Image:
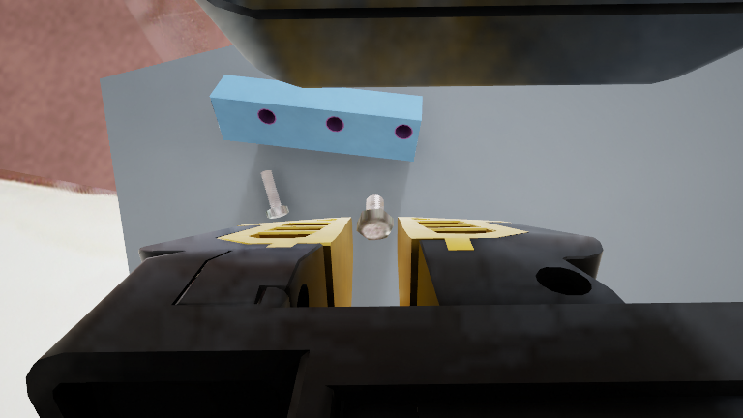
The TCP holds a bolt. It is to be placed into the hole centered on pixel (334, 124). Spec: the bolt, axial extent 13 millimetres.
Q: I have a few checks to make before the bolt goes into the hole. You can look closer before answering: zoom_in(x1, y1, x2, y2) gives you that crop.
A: zoom_in(260, 100, 450, 290)
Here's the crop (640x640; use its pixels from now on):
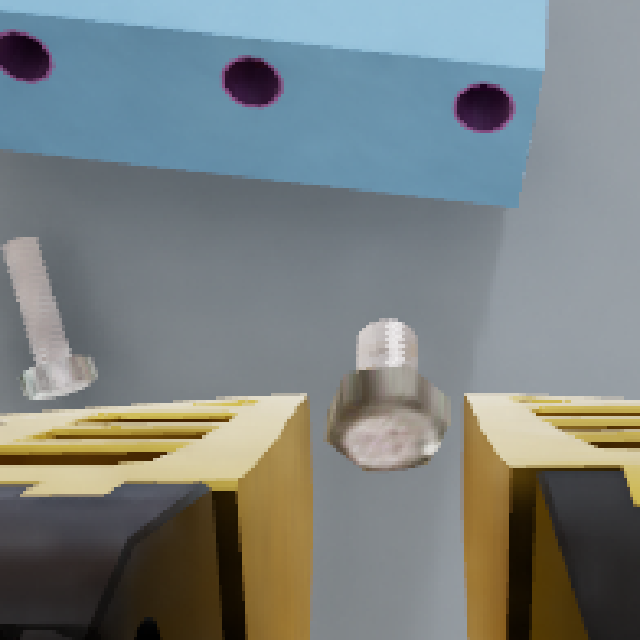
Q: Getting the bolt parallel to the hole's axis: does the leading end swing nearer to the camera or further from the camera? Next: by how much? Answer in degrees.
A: Nearer, 6 deg
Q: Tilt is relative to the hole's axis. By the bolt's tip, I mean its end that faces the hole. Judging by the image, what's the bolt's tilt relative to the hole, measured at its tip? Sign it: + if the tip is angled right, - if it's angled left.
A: -5°
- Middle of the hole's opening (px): (251, 82)
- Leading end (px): (387, 341)
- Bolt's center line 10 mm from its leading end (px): (387, 414)
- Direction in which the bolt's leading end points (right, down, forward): [0.01, -0.70, 0.72]
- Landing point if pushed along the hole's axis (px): (419, 101)
